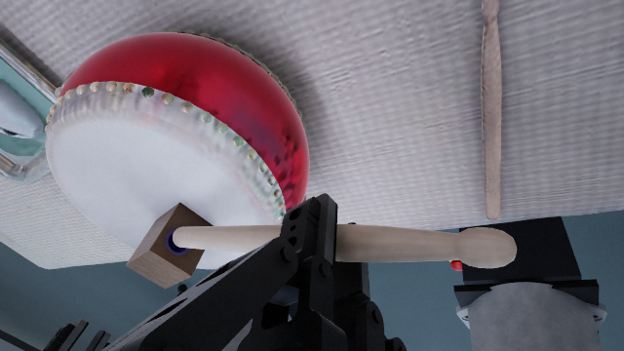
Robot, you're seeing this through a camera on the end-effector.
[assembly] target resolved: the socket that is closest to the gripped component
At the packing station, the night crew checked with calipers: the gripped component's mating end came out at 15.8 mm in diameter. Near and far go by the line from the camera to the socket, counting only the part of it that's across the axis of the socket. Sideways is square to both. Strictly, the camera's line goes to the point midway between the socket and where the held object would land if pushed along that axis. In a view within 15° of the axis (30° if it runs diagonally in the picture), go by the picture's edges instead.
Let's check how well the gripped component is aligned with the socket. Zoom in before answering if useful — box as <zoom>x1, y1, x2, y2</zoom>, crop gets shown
<zoom>130, 170, 230, 270</zoom>
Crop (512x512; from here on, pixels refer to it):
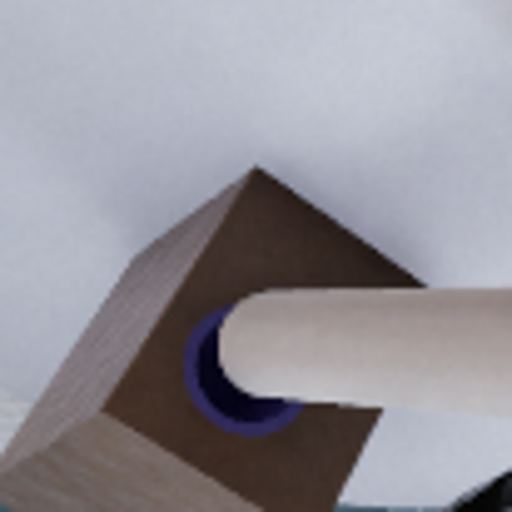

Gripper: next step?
Tilt the gripped component's rear end 12 deg toward the top of the picture and 14 deg away from the viewer, pivoting on its leading end. Shift the gripped component 2.1 mm toward the bottom of the picture. Then guide it straight in.
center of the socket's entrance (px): x=249, y=368
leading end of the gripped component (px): x=265, y=343
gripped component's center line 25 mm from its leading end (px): x=331, y=346
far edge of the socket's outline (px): x=292, y=342
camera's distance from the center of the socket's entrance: 31.0 cm
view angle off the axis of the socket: 31 deg
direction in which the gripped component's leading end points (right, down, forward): [-0.65, 0.11, 0.75]
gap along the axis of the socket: 7.1 mm
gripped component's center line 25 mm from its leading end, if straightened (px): x=348, y=292
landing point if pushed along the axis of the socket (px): x=243, y=356
